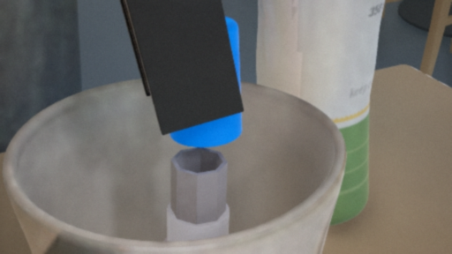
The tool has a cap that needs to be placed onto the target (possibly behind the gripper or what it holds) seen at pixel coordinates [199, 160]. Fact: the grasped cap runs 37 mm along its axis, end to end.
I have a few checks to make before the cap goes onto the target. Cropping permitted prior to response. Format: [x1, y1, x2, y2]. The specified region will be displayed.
[150, 100, 260, 210]
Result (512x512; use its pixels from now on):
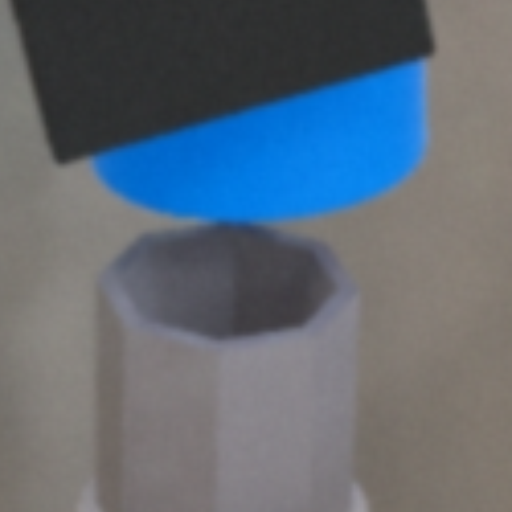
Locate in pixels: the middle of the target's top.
(227, 283)
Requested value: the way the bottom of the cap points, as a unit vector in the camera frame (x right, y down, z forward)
[0.04, 0.91, 0.42]
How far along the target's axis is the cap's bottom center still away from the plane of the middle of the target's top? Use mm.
9.6 mm
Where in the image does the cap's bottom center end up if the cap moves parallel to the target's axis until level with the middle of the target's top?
(256, 266)
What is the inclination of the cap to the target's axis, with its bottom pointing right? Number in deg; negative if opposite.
4
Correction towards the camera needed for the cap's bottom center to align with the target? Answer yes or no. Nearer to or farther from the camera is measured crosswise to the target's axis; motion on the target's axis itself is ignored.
yes
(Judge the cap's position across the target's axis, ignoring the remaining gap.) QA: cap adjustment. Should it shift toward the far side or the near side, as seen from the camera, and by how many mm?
Near side, 2.4 mm
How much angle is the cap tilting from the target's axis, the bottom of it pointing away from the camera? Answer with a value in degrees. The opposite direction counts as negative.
-3
